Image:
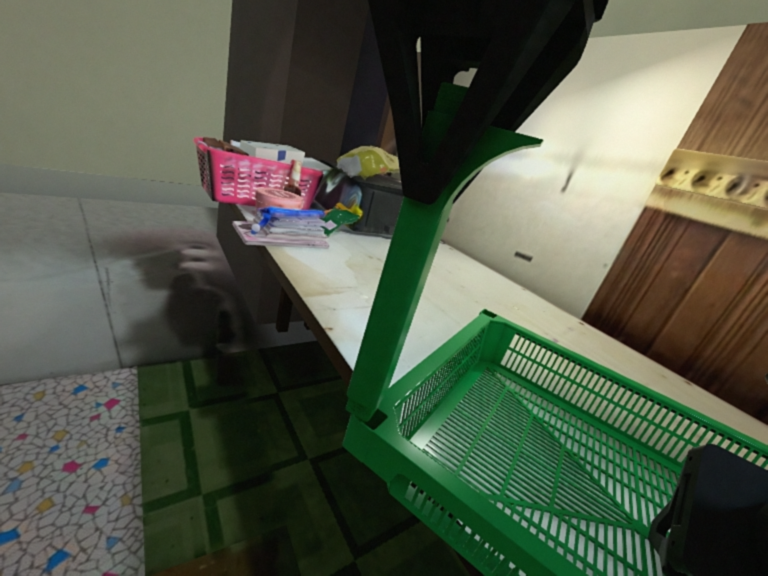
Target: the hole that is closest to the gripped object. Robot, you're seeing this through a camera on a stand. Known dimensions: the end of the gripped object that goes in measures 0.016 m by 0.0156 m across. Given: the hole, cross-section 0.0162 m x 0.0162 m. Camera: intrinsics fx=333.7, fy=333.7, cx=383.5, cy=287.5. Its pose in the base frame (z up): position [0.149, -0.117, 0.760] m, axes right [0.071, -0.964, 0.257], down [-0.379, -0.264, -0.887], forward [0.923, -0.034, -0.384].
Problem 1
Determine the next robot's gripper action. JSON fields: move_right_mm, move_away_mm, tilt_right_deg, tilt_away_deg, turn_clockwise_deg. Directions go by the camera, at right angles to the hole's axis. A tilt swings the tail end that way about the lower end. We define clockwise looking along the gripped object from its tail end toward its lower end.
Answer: {"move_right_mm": 6.5, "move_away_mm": 1.7, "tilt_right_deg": 0, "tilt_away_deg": 0, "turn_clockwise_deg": 11}

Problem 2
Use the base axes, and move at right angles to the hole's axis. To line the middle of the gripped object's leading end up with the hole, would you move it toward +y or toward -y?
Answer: -y

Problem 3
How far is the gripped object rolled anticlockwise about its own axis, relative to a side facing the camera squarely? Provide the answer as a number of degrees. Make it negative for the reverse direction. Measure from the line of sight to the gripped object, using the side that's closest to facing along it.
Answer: -15

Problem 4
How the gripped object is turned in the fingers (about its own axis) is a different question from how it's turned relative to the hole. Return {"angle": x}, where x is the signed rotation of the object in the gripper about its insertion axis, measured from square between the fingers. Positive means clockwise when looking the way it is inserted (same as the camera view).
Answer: {"angle": -10}

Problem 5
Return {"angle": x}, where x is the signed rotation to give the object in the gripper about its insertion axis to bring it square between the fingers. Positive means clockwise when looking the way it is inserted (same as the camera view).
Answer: {"angle": 10}

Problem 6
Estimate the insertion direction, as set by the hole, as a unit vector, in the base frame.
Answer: [0.00, 0.00, -1.00]

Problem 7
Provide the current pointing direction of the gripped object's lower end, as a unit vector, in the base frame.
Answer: [0.00, 0.01, -1.00]

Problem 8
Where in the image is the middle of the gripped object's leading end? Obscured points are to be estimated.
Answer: (361, 408)

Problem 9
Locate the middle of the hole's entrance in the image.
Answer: (370, 415)

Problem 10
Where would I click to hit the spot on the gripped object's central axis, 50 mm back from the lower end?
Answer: (383, 339)

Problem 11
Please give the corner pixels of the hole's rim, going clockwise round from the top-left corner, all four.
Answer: (352, 414), (368, 401), (388, 416), (373, 430)

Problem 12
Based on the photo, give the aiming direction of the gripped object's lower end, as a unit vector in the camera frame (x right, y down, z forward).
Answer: [-0.26, 0.88, 0.38]

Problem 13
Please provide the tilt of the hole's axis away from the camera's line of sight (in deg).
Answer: 47 degrees

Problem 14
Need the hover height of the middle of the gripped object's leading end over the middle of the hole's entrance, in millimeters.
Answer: 5 mm

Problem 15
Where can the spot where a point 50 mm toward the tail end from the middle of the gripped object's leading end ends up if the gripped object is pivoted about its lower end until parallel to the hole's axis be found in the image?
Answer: (383, 339)

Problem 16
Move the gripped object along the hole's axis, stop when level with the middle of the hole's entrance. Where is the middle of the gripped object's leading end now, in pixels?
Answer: (360, 414)
